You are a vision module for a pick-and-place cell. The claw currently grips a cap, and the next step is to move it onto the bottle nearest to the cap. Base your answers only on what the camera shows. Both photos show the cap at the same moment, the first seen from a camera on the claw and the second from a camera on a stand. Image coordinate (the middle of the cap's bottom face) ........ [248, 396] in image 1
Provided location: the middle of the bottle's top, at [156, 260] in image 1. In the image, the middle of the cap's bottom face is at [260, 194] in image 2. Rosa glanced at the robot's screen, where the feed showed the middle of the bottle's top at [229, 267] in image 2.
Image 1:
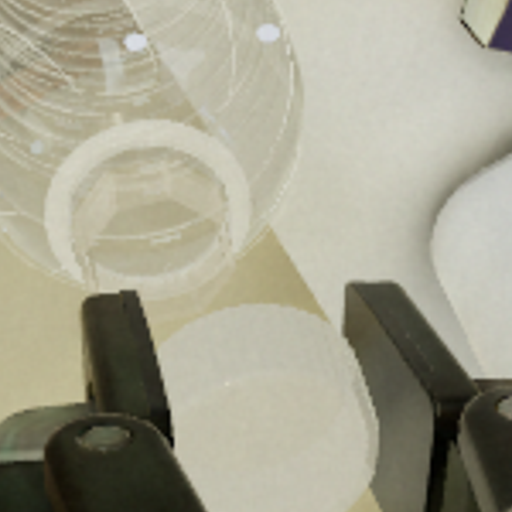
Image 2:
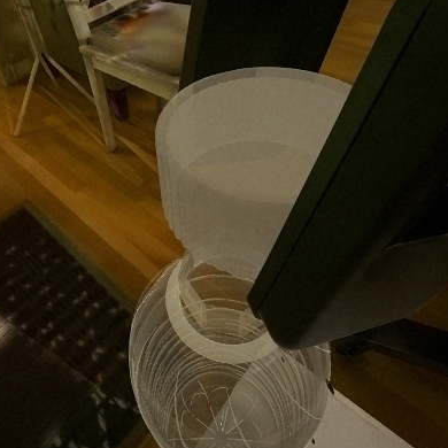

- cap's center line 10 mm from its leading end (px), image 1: [260, 448]
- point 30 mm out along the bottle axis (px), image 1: [180, 389]
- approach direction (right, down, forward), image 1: [-0.03, -0.54, 0.84]
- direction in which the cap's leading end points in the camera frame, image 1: [-0.03, -0.53, 0.85]
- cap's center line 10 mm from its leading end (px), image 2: [267, 140]
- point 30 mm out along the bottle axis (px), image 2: [234, 171]
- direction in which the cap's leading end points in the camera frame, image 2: [0.08, 0.72, 0.69]
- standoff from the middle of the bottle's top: 32 mm
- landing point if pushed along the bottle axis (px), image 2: [246, 299]
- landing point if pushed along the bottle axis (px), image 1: [213, 256]

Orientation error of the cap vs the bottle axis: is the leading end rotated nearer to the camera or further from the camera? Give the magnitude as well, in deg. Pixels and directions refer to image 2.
0°

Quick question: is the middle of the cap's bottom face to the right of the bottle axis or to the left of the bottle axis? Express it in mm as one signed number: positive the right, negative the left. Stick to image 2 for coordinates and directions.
4

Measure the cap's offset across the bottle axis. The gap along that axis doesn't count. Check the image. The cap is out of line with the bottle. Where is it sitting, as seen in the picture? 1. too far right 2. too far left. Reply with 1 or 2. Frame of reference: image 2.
1

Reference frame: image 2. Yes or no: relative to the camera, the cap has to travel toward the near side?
No
